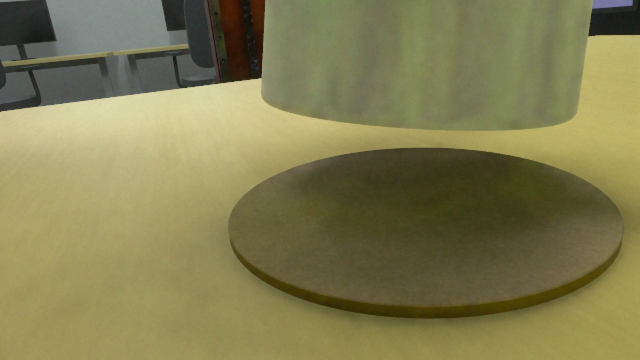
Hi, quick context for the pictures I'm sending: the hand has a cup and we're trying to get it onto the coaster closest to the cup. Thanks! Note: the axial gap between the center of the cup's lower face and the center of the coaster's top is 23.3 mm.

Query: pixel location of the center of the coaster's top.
(408, 196)

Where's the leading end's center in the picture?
(408, 103)

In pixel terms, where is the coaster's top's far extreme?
(407, 147)

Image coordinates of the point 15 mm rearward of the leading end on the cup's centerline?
(413, 50)

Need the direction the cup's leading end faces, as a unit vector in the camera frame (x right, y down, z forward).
[-0.03, 0.95, 0.30]

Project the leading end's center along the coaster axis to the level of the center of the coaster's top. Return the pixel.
(410, 178)

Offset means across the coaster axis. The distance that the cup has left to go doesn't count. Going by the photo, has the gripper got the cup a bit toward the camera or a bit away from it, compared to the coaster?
A bit away from the camera, 15.1 mm.

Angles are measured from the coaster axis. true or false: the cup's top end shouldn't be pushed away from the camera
true

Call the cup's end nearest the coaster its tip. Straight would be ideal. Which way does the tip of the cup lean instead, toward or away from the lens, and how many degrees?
Toward the lens, 3°

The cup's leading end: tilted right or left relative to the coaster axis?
Left

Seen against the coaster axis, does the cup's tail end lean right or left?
Right
